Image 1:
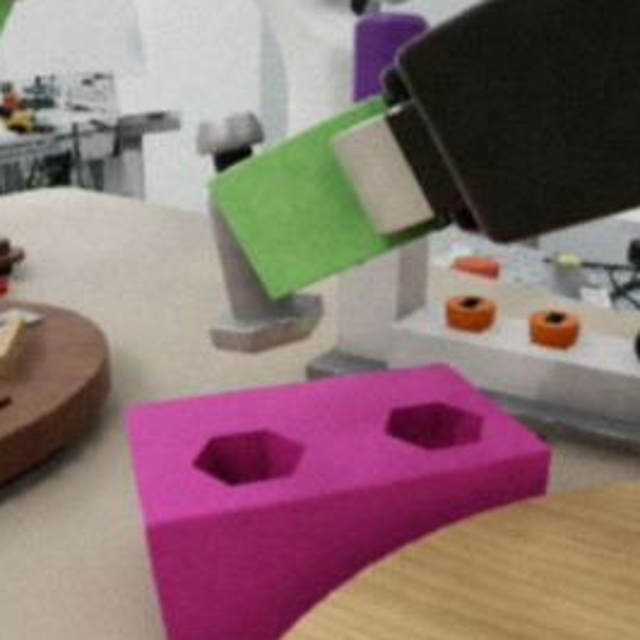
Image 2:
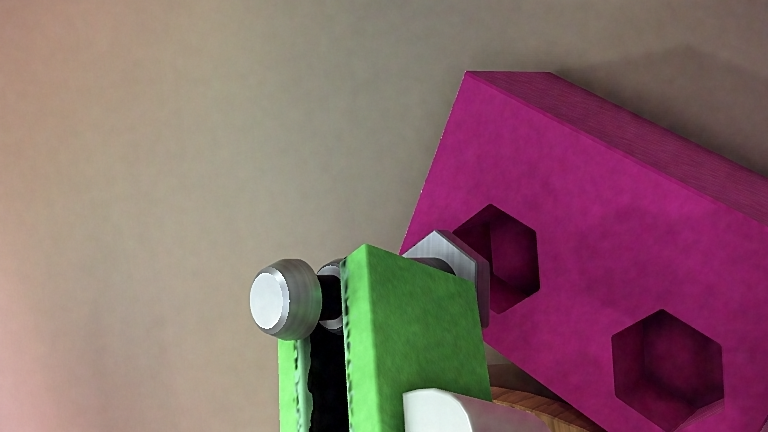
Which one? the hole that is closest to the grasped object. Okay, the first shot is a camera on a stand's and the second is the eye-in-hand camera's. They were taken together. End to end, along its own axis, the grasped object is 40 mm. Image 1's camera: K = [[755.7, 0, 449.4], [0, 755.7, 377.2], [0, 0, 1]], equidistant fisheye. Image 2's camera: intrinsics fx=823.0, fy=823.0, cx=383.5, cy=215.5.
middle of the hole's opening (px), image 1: (249, 455)
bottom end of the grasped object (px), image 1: (270, 334)
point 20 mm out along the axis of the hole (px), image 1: (243, 358)
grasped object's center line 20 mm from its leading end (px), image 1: (247, 228)
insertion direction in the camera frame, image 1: [-0.05, 0.92, 0.39]
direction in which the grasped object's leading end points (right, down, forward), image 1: [0.14, 0.91, 0.39]
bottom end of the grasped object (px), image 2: (451, 291)
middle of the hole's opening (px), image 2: (494, 259)
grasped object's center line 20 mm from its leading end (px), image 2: (369, 295)
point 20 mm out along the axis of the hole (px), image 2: (437, 277)
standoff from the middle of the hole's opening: 23.4 mm
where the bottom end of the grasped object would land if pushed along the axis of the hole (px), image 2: (518, 268)
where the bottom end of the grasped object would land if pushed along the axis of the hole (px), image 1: (275, 447)

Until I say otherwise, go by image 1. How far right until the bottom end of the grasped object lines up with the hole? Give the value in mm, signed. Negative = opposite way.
-5.2

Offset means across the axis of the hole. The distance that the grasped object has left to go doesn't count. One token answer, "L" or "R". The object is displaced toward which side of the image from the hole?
R

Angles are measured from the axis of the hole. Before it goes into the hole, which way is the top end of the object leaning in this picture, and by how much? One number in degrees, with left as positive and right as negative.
11°

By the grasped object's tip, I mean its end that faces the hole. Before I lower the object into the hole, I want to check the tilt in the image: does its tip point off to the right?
Yes

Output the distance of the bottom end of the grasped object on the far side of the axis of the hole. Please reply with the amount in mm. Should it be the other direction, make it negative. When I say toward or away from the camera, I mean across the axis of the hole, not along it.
+2.5

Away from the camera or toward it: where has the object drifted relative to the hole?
Away from it
